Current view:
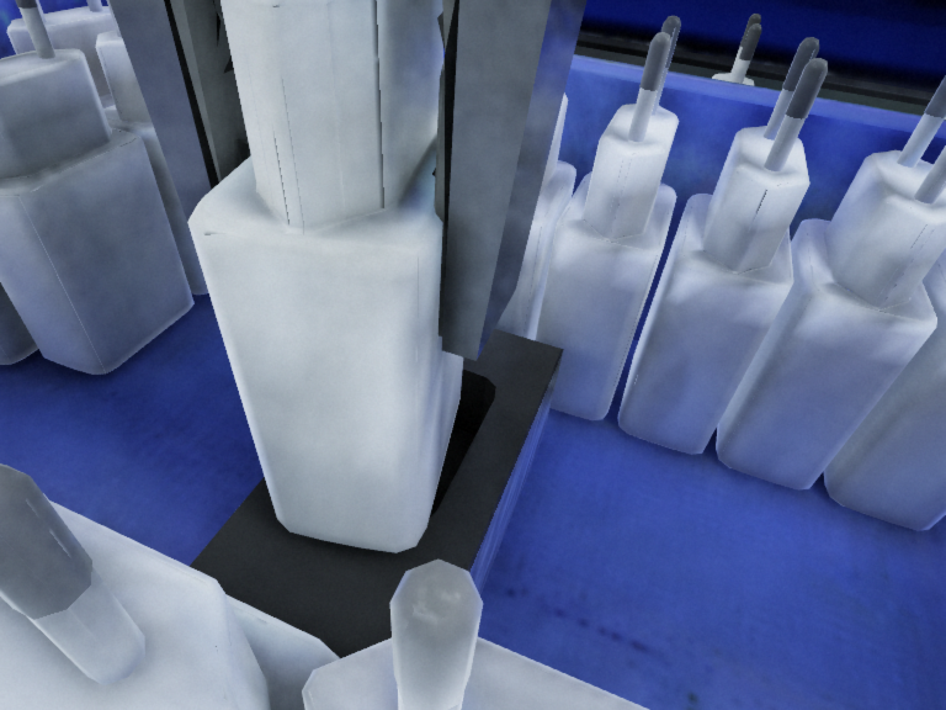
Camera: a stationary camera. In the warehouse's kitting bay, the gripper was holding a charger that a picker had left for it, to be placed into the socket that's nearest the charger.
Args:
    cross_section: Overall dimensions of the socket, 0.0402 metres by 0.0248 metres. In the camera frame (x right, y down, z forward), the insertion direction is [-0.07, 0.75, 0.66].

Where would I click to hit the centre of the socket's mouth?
(409, 427)
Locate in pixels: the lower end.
(379, 447)
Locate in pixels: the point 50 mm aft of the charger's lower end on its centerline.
(362, 189)
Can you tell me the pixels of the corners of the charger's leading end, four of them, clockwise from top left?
(350, 363), (464, 383), (418, 562), (267, 532)
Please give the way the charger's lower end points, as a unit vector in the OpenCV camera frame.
[-0.07, 0.73, 0.68]
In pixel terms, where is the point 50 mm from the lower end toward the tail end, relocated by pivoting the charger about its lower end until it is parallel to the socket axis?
(363, 185)
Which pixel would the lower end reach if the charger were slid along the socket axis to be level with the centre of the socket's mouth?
(379, 457)
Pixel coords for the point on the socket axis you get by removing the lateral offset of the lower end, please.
(409, 418)
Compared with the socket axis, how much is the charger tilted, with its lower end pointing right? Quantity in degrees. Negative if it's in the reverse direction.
0
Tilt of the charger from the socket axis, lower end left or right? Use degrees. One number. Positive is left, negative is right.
0
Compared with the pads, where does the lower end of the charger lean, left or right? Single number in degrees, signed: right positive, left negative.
0
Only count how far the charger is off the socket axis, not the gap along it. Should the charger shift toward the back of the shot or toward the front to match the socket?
Toward the back
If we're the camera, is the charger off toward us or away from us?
toward us
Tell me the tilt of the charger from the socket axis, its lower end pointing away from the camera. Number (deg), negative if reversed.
1
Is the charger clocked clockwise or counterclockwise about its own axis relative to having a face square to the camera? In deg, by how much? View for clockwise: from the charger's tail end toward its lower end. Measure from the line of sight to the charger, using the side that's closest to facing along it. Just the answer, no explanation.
clockwise, 20°
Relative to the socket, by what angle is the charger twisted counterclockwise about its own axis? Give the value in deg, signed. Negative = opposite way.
12
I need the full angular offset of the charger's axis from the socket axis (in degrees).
1°
